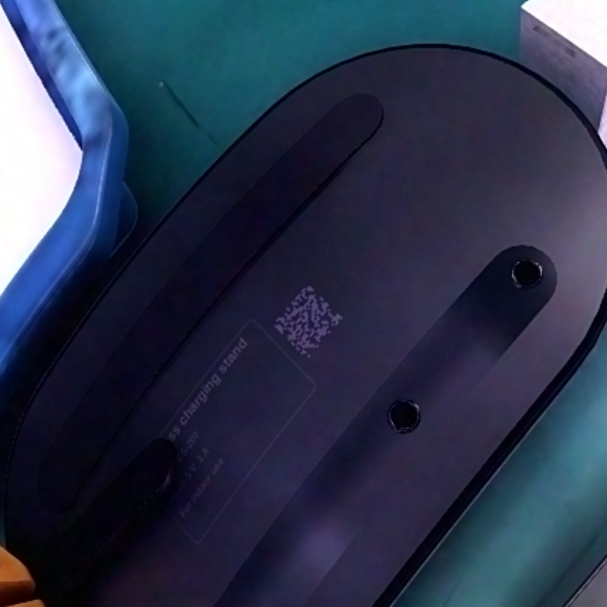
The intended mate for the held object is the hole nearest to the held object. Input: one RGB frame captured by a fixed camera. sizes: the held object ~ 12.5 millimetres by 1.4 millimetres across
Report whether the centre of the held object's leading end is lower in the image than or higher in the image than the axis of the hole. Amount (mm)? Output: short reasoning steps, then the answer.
Leading end at [173, 448], hole at [554, 40]
Gap along the axis ≈ 115.9 mm
Pushed straight in, it lands at [556, 42]
Its miss has a component of 2.0 px down in the image
Scale that way ≈ 4.34 px/mm
Offset = 2.0 / 4.34 = 0.5 mm
Answer: Lower, 0.5 mm
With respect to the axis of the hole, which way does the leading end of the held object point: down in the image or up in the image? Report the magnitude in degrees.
Down, 9°
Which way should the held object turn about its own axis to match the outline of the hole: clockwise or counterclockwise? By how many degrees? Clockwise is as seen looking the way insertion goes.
Clockwise, 28°
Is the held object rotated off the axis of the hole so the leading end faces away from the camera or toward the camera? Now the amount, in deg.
Toward, 4°
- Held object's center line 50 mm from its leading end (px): [42, 590]
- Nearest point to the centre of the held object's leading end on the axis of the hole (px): [172, 446]
